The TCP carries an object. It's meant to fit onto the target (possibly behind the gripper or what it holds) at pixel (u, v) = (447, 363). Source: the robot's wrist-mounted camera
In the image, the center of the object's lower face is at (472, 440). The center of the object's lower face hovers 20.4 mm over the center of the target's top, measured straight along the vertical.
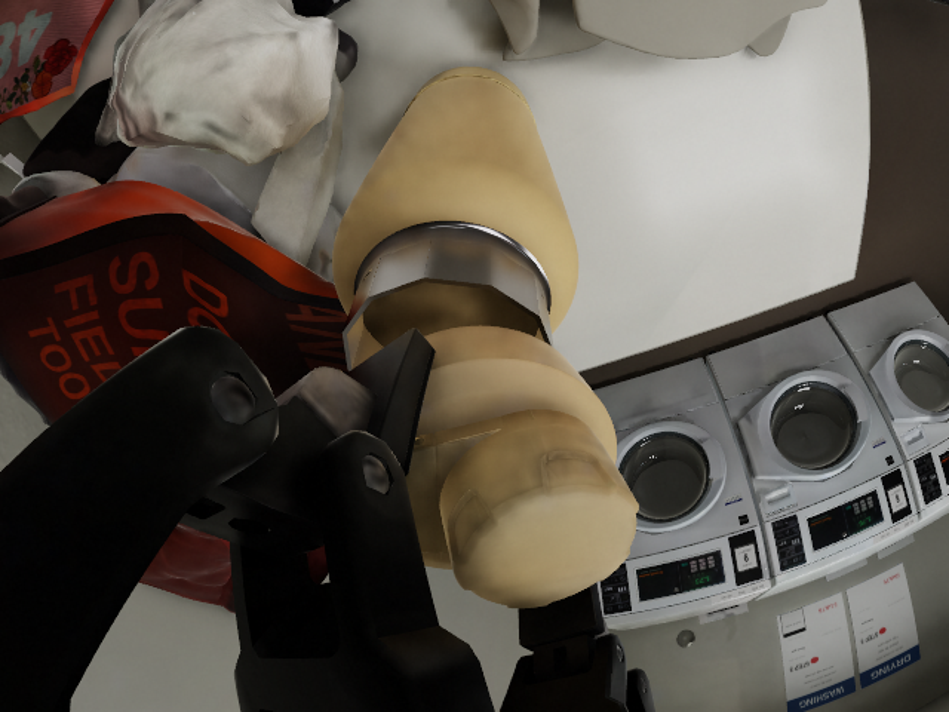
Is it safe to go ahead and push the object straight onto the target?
No. Swing the object's rear end 8° left and 24° to the far side, pivoting on its leading end. Shift the object 8.4 mm left and 9.0 mm to the near side. Then guide it straight on.
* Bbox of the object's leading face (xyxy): [349, 324, 588, 522]
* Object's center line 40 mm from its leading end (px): (499, 550)
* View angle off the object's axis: 37°
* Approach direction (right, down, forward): [0.02, -0.75, 0.66]
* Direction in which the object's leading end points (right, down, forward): [-0.14, -0.41, 0.90]
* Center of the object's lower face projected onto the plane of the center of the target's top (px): (474, 383)
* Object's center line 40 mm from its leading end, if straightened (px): (468, 581)
